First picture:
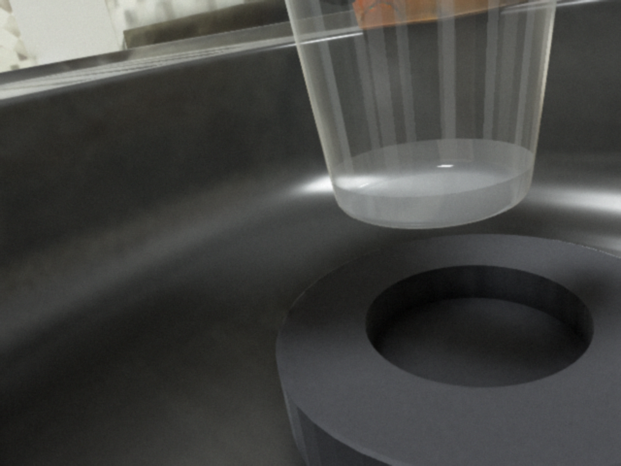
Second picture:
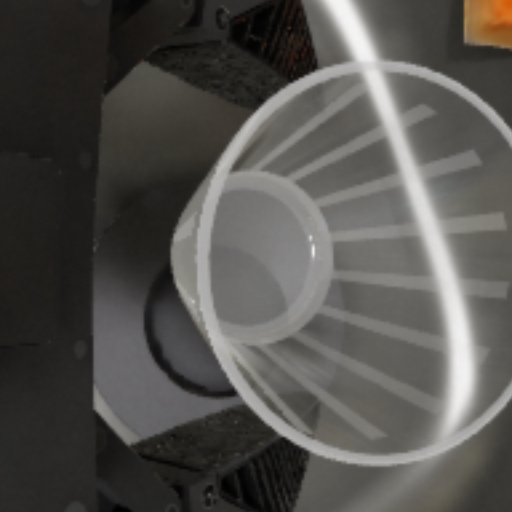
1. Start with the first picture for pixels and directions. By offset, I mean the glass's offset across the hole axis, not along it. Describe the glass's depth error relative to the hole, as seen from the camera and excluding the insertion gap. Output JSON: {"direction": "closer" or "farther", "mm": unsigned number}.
{"direction": "farther", "mm": 27}

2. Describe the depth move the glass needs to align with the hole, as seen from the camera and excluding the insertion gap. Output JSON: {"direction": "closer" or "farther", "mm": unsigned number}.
{"direction": "closer", "mm": 27}

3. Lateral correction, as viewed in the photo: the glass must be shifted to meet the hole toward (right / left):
Right
